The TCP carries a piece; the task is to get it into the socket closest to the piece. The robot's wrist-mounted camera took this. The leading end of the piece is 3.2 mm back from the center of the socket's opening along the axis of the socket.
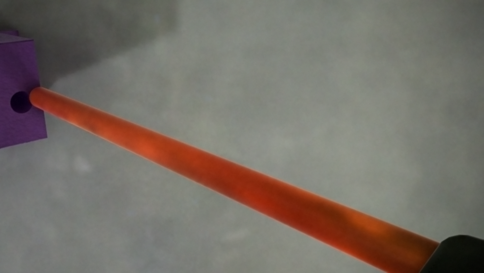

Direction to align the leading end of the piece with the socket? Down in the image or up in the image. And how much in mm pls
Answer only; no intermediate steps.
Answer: Down, 5 mm

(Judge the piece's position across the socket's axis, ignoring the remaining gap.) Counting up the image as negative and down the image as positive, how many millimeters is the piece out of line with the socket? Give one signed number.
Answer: -5 mm

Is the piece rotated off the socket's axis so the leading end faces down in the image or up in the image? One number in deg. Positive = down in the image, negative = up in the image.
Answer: -1

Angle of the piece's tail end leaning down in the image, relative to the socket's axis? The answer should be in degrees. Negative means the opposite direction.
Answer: 1

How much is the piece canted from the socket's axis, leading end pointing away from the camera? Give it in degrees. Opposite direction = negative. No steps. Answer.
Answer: 1

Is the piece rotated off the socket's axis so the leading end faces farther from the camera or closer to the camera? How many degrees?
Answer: Farther, 1 degree

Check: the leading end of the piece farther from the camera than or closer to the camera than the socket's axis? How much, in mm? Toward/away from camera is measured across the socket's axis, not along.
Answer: Farther, 4 mm

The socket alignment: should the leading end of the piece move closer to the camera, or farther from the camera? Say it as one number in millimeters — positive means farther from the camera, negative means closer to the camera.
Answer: -4

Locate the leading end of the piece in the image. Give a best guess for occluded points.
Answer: [39, 96]

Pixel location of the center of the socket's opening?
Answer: [21, 102]

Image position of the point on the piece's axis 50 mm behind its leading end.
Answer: [92, 120]

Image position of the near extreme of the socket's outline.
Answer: [11, 98]

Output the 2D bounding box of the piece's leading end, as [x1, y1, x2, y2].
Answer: [28, 86, 49, 107]

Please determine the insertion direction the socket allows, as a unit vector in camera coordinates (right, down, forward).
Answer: [-0.65, -0.20, 0.73]

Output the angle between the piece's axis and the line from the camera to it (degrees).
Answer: 22 degrees

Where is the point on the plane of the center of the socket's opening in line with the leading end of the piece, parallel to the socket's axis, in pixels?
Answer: [36, 95]
